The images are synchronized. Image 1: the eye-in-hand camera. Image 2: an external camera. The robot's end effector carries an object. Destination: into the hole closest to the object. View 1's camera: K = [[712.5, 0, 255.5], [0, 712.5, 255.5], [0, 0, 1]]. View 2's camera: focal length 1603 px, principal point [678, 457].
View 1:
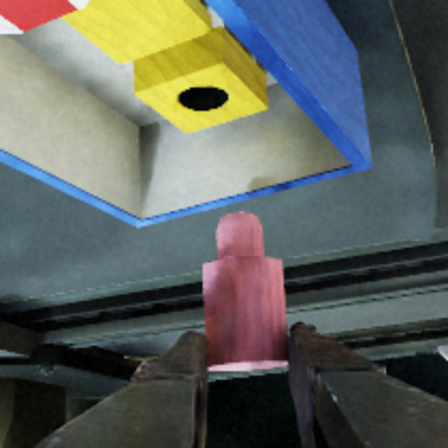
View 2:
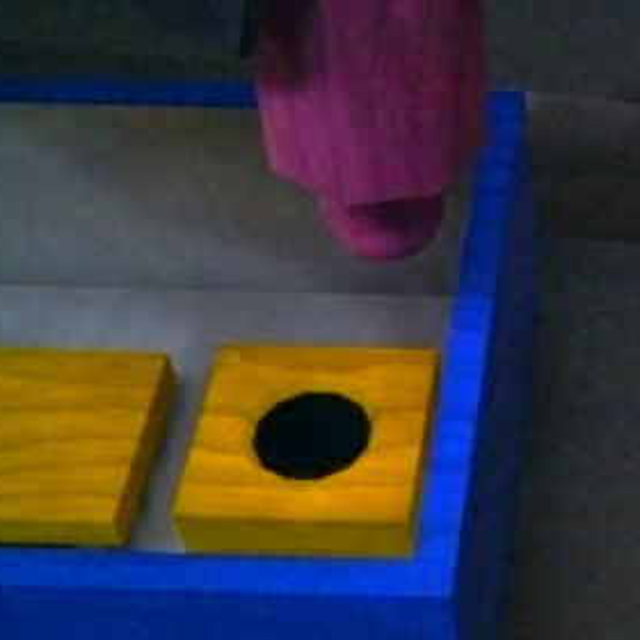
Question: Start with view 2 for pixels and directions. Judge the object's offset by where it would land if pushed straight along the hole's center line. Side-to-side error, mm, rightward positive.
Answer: 10.3 mm
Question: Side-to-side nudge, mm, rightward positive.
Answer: -10.3 mm
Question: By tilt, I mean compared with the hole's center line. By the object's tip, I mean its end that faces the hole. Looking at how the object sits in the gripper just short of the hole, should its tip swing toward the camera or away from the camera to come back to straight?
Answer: Its tip should swing 2.7° toward the camera.
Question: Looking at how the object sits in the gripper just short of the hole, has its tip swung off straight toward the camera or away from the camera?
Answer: Its tip has swung 2.7° away from the camera.
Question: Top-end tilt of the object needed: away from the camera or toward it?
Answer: The top end needs tilting 2.7° away from the camera.
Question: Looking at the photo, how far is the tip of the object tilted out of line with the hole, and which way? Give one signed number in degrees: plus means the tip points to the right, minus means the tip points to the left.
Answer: -2.2°
